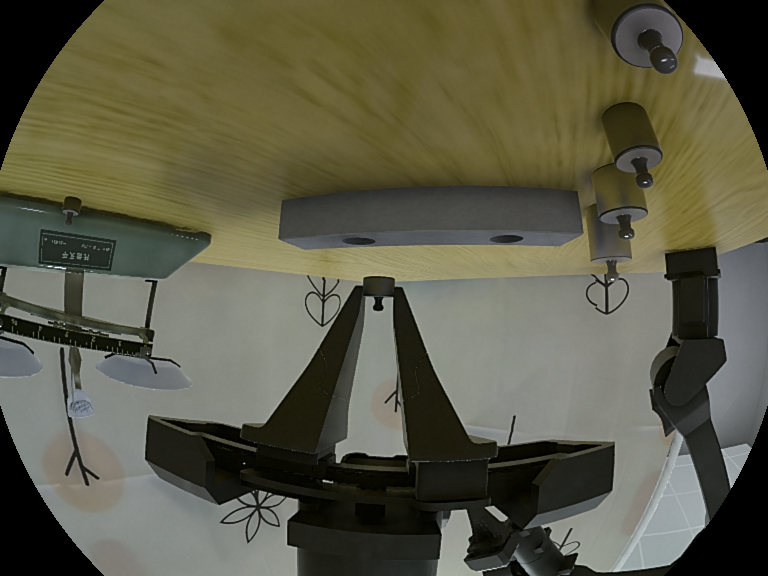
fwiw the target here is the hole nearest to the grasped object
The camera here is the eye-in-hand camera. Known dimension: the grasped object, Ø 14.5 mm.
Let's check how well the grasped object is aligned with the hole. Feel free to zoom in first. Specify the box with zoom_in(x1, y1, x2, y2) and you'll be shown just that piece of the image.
zoom_in(320, 200, 460, 340)
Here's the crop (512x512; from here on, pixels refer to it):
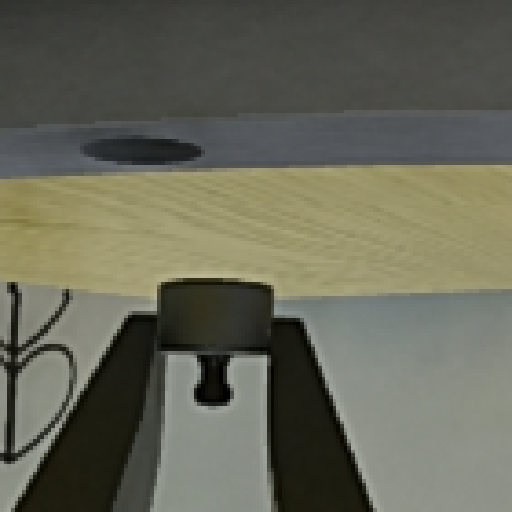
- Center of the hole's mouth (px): [142, 151]
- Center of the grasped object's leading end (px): [216, 284]
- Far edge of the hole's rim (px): [143, 164]
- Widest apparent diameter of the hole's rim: 123 px
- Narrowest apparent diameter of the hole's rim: 27 px
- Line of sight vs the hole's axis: 77°
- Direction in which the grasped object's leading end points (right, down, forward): [0.03, -1.00, 0.09]
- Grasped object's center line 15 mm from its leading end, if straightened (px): [214, 406]
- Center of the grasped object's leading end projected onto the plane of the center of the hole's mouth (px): [218, 155]
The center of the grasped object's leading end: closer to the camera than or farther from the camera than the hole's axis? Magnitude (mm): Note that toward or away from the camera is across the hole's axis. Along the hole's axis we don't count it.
Farther, 1.4 mm
